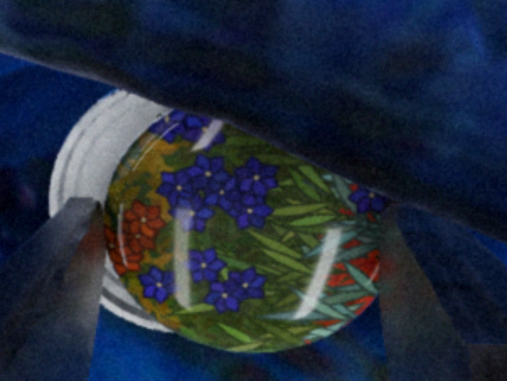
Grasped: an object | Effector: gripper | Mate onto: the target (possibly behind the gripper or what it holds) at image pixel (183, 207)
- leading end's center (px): (251, 222)
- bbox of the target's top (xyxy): [49, 75, 318, 334]
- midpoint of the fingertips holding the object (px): (251, 187)
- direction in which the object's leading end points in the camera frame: [0.04, -0.32, 0.95]
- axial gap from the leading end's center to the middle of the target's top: 5.1 mm
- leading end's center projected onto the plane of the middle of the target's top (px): (251, 208)
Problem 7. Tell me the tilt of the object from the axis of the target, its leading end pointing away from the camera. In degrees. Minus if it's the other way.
-10
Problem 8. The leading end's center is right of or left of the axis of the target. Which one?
right
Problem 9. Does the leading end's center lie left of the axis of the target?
no
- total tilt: 10°
